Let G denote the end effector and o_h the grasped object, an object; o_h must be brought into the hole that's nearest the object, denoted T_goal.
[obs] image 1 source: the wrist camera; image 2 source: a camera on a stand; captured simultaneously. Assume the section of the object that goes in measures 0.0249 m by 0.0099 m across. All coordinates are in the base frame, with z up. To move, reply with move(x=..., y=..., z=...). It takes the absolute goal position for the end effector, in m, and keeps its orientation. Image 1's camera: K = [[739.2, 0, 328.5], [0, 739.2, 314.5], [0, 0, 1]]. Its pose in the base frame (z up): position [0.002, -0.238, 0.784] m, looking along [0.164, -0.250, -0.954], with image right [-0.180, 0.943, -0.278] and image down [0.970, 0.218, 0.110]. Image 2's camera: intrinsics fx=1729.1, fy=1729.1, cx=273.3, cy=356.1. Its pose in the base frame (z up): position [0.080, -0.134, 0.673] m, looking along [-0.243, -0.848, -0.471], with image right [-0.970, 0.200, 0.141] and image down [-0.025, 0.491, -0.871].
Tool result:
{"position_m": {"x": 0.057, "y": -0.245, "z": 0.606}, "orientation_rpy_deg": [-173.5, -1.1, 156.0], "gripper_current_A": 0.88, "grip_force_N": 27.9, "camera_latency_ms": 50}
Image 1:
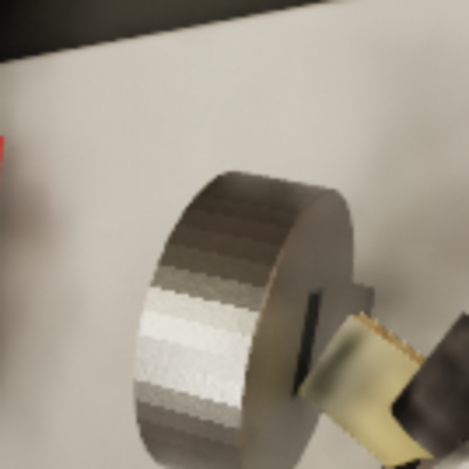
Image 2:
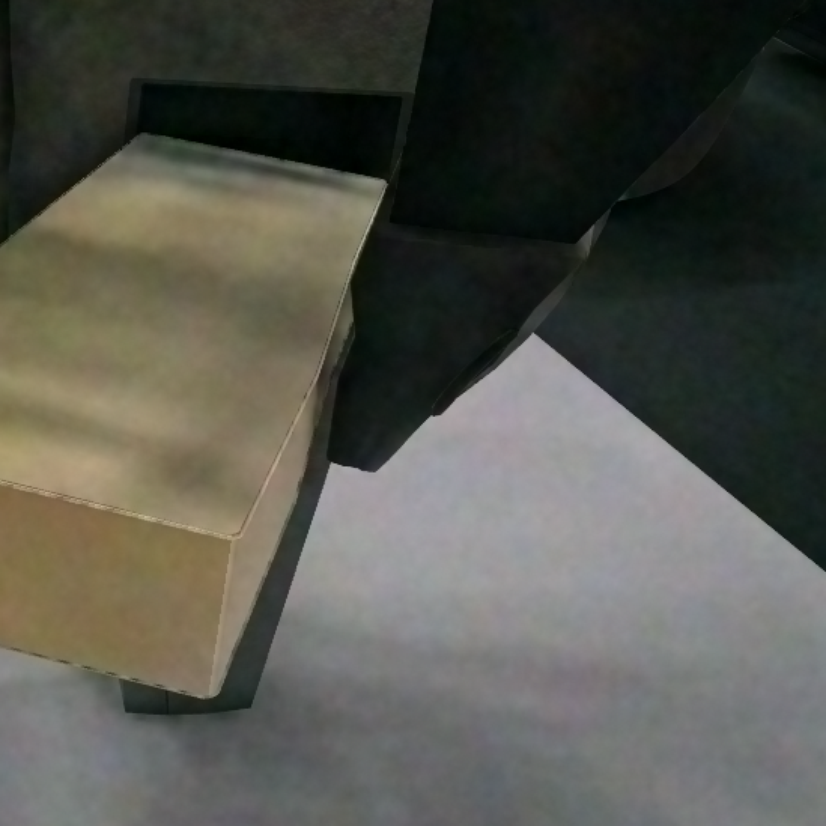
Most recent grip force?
27.9 N
